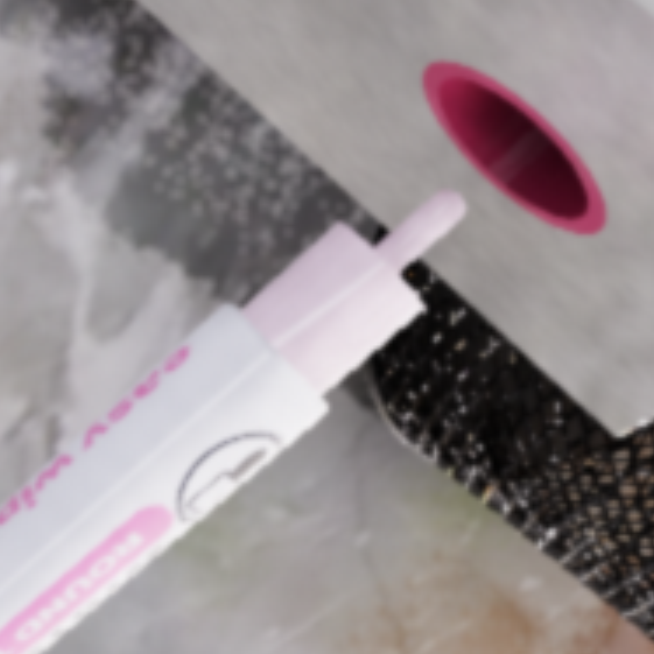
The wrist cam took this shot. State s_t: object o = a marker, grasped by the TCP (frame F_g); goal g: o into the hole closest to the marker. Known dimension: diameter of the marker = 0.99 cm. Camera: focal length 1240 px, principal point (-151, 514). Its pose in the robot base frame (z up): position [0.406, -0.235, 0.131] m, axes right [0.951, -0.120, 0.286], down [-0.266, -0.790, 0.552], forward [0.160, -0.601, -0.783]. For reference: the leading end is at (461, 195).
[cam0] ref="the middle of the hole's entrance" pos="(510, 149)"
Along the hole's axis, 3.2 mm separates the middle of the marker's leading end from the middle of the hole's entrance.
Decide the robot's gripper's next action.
Tilt the marker's tail end 6° nearer to the camera, pivoting on its leading end. Shift the marker 2 mm nearer to the camera. Then slide it straight in.
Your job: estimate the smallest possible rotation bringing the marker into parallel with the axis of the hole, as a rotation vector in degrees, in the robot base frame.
[-3, 4, -4]
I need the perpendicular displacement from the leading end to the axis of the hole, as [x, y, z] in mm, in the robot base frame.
[-0.9, 1.3, 1.5]
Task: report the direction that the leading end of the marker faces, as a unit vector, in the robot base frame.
[0.77, 0.63, 0.09]
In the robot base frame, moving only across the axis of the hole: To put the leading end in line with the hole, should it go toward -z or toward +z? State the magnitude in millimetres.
1 mm +z
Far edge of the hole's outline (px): (487, 170)
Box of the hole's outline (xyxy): [438, 77, 588, 218]
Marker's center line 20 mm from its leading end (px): (213, 411)
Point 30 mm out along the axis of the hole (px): (137, 484)
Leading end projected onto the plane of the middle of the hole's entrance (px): (502, 158)
